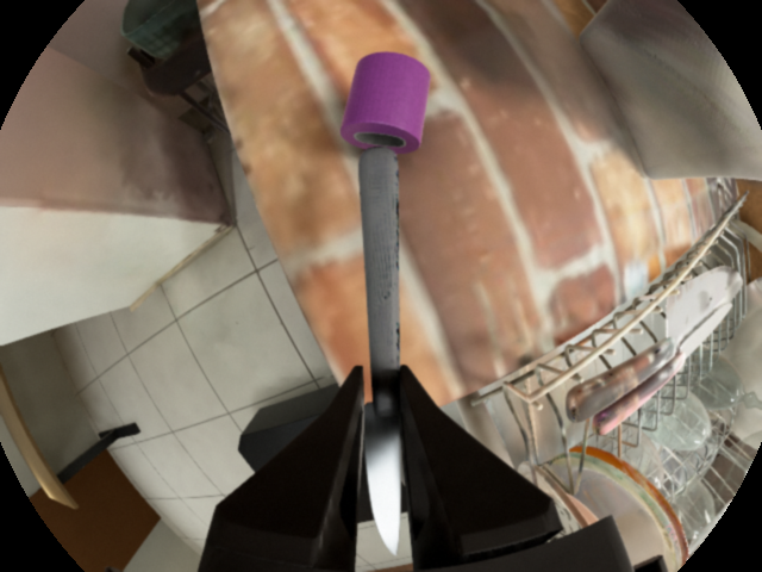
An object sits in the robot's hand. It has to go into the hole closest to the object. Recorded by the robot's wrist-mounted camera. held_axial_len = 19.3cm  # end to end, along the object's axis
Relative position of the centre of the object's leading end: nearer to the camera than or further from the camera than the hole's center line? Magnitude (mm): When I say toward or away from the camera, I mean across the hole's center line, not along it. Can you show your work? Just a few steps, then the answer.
Leading end at [377, 148], hole at [379, 139]
Gap along the axis ≈ 4.1 mm
Pushed straight in, it lands at [379, 139]
Its miss has a component of 0.3 px nearer to the camera
Scale that way ≈ 0.91 px/mm
Offset = 0.3 / 0.91 = 0.3 mm
Answer: 0.3 mm nearer
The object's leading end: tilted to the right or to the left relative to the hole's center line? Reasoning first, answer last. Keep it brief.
Leading end at [377, 148]
50 mm back along its center line: [382, 277]
If it were straight, that would be at [355, 275]
The difference has a component of 25.7 px to the right
At about 2.73 px/mm, that's 25.7 / 2.73 = 9.4 mm
Its back end leans asin(9.4 / 50) = 11° that way, so its leading end points to the left
Answer: Left
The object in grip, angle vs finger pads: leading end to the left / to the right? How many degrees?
1° left
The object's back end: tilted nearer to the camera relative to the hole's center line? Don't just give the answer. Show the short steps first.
If it were straight, the object would be seen about 70° from end-on
It's seen about 62° from end-on
Its back end leans 70 - 62 = 8° nearer to the camera, so its leading end points further from the camera
Answer: Yes
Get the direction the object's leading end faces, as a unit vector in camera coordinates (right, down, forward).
[-0.03, -1.00, 0.00]
